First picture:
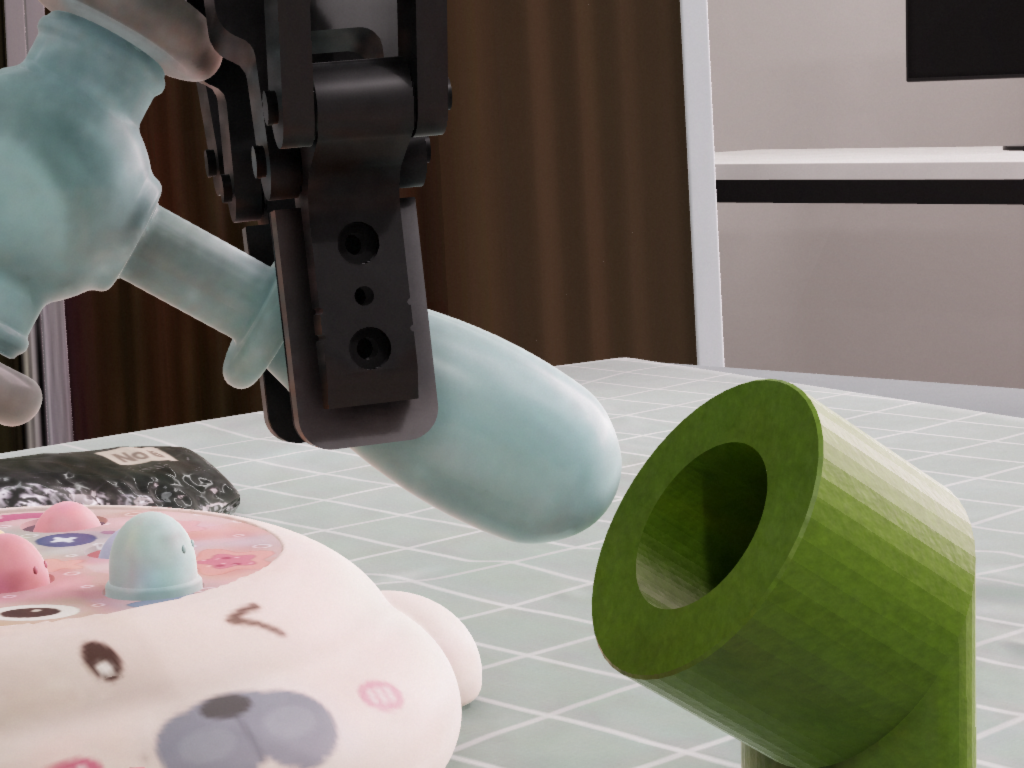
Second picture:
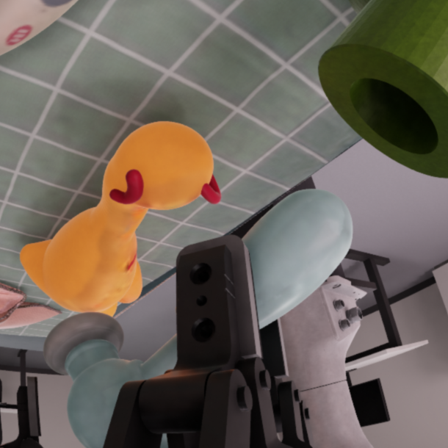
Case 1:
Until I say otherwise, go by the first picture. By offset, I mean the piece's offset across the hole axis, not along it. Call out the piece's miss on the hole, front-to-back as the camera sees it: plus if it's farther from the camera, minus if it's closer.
-19.6 mm

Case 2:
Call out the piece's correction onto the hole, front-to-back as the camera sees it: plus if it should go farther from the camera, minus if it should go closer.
+19.6 mm

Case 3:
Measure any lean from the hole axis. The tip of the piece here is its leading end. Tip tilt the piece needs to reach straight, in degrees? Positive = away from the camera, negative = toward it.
+12°

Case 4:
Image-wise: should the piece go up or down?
Up
